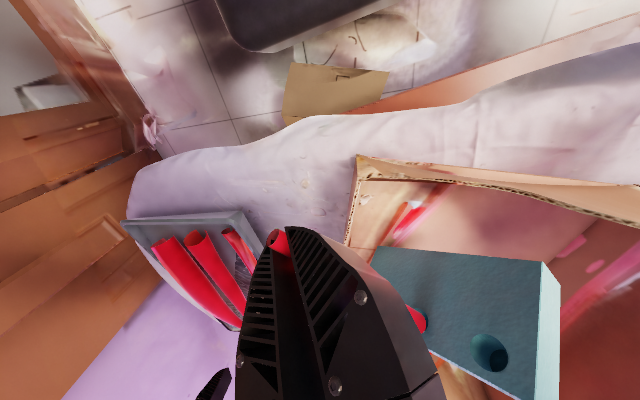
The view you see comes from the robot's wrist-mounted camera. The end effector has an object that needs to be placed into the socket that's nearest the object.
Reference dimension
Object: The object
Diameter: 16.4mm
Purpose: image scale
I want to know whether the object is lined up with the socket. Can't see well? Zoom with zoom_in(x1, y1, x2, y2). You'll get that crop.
zoom_in(360, 270, 460, 370)
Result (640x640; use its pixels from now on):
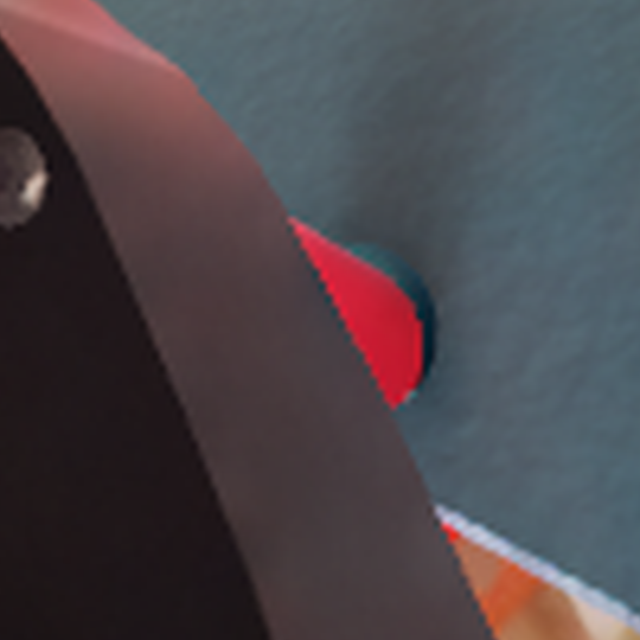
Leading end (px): (351, 336)
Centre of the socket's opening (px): (363, 324)
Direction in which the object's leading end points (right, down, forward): [0.69, 0.57, 0.45]
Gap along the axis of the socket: 3.9 mm
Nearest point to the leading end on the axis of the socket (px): (344, 310)
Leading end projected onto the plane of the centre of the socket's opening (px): (370, 350)
